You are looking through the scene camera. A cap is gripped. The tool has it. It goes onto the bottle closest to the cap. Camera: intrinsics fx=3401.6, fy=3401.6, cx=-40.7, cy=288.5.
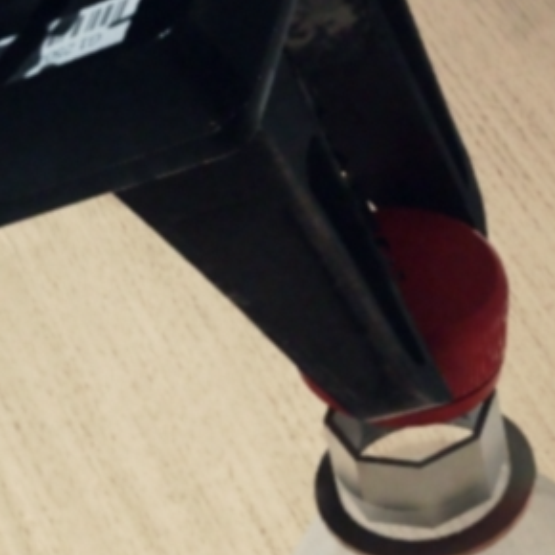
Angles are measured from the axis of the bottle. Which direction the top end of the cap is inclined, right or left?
It is inclined to the right.
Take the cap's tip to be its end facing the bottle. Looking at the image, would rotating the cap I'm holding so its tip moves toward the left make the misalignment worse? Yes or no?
Yes
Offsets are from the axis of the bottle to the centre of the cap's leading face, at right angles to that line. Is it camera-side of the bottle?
No.
